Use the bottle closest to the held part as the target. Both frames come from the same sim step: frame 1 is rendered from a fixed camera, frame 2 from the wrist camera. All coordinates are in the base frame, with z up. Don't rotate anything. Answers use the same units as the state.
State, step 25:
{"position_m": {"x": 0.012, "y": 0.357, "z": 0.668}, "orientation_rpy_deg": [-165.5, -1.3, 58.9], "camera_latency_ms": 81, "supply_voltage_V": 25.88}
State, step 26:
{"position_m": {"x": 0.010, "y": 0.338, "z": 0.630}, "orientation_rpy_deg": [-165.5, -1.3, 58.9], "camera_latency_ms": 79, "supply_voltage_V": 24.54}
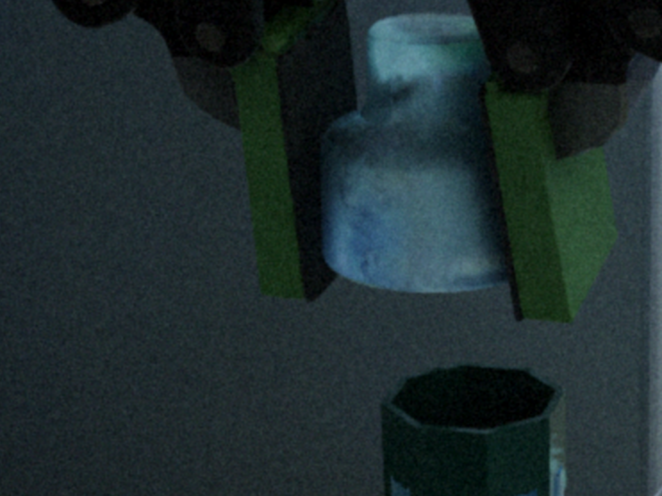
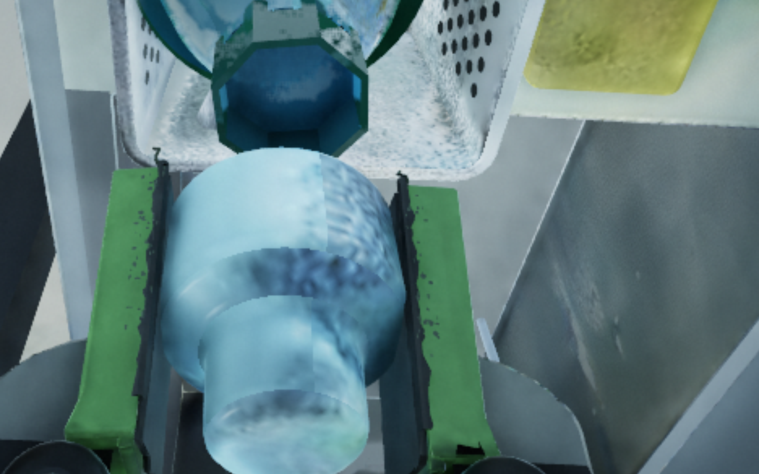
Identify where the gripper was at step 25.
{"x": 0.012, "y": 0.357, "z": 0.668}
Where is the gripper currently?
{"x": 0.010, "y": 0.338, "z": 0.630}
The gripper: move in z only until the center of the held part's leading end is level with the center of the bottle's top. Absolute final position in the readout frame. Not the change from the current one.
{"x": 0.010, "y": 0.338, "z": 0.605}
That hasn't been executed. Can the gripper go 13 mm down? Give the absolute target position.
{"x": 0.010, "y": 0.338, "z": 0.617}
